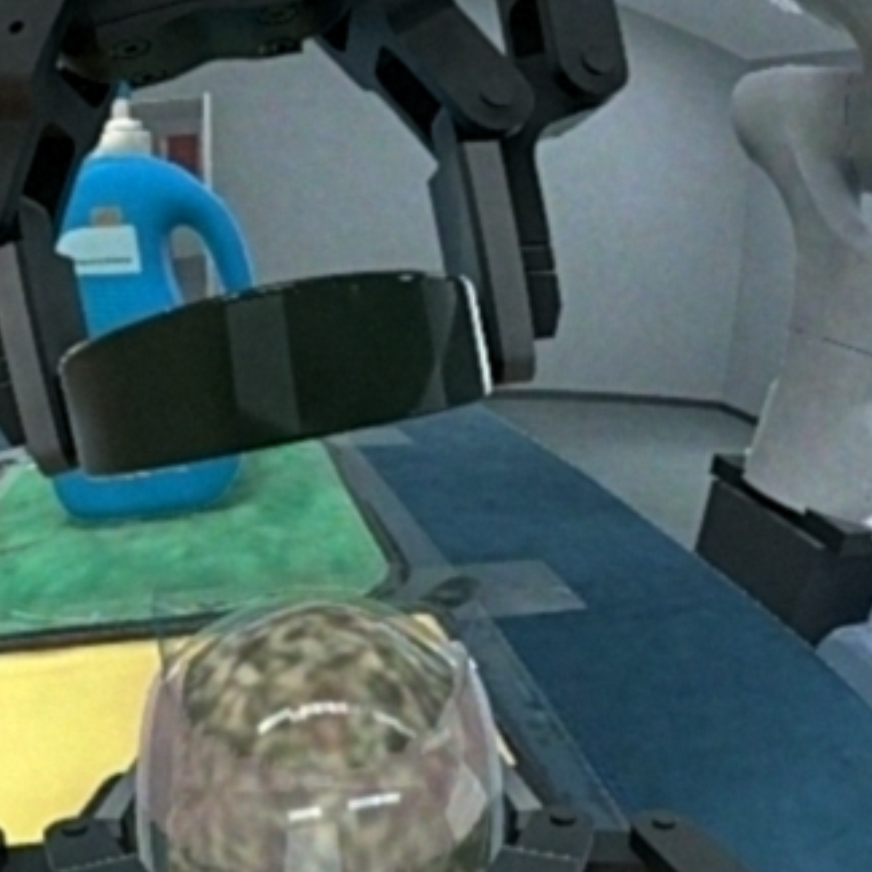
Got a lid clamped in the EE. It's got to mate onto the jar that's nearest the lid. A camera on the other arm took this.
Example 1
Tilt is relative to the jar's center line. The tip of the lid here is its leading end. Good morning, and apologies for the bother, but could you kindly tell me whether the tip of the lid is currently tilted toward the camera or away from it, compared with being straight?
Toward

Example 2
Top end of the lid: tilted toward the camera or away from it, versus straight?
Away

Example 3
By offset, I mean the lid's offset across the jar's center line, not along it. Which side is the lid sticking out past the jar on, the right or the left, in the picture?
left

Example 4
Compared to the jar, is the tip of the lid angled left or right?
Right.

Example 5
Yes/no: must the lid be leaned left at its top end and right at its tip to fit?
no

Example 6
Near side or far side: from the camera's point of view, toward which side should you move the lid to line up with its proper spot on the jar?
Far side
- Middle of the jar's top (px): (315,631)
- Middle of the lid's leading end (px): (285,427)
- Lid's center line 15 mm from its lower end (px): (267,336)
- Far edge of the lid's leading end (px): (294,415)
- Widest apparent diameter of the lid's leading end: 415 px
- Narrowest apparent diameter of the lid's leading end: 29 px
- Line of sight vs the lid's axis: 86°
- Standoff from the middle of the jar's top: 4.1 cm
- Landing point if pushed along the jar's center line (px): (292,639)
